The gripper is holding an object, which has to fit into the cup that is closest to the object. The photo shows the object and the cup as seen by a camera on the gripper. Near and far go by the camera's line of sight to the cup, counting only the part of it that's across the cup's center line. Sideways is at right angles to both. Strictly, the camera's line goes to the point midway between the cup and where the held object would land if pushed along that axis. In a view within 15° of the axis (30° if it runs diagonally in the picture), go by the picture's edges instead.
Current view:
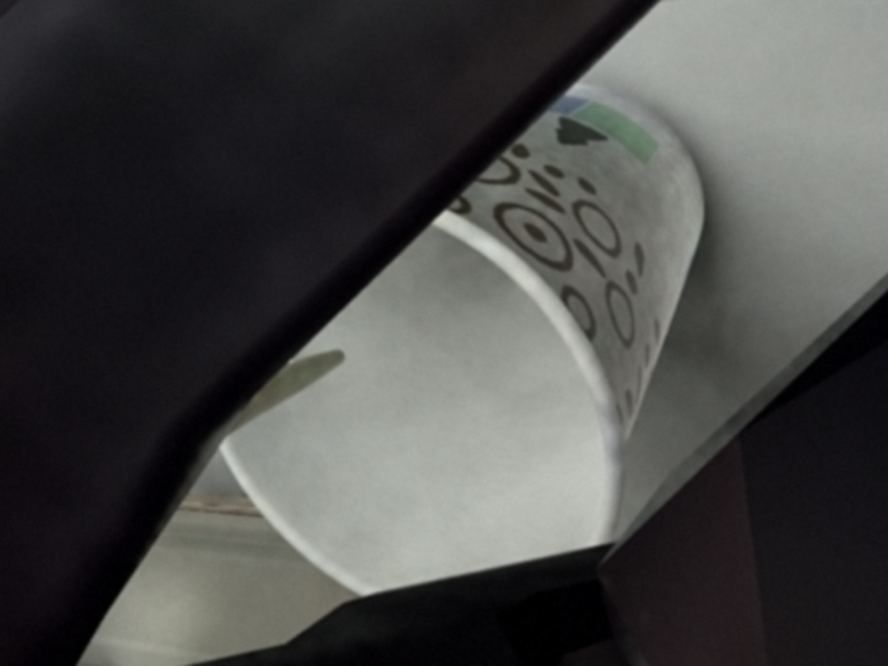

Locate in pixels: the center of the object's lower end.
(338,356)
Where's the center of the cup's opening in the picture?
(386,413)
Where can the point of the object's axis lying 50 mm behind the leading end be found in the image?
(257,414)
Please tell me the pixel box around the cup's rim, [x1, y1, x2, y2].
[204, 208, 604, 611]
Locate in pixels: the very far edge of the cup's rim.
(277,521)
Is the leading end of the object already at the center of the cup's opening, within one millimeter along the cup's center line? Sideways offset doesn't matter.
no
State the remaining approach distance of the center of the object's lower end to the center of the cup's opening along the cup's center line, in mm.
5 mm
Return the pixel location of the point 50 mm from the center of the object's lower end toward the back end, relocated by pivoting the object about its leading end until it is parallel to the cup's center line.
(182,505)
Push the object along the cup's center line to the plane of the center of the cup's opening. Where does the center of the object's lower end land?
(351,343)
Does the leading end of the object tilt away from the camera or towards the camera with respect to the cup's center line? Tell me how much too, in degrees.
away, 24°
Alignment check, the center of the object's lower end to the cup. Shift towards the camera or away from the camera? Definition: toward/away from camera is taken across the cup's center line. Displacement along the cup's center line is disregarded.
away
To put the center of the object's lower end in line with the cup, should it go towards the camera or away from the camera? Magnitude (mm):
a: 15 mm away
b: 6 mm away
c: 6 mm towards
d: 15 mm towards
b
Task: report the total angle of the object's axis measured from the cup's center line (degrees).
24°
